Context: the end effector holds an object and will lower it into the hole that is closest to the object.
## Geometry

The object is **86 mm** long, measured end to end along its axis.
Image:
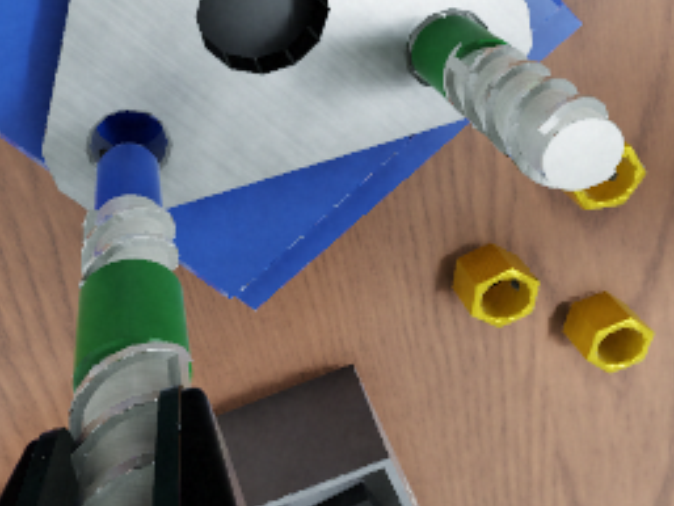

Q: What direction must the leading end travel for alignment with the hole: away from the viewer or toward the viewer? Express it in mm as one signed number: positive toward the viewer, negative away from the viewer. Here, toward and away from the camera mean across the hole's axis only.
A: -1.0
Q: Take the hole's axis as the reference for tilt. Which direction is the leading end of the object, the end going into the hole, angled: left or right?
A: left
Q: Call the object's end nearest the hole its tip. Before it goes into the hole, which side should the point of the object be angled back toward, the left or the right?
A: It should be angled back toward the right.
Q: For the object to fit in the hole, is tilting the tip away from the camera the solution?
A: Yes
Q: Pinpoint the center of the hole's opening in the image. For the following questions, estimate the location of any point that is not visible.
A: (129, 147)
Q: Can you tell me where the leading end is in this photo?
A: (127, 162)
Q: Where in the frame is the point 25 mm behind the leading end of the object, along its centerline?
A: (129, 239)
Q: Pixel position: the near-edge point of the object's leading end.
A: (128, 139)
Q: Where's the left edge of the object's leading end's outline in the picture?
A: (100, 163)
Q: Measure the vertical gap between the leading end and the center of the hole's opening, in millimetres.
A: 8.3 mm
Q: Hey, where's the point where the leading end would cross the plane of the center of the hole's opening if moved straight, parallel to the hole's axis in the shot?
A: (128, 144)
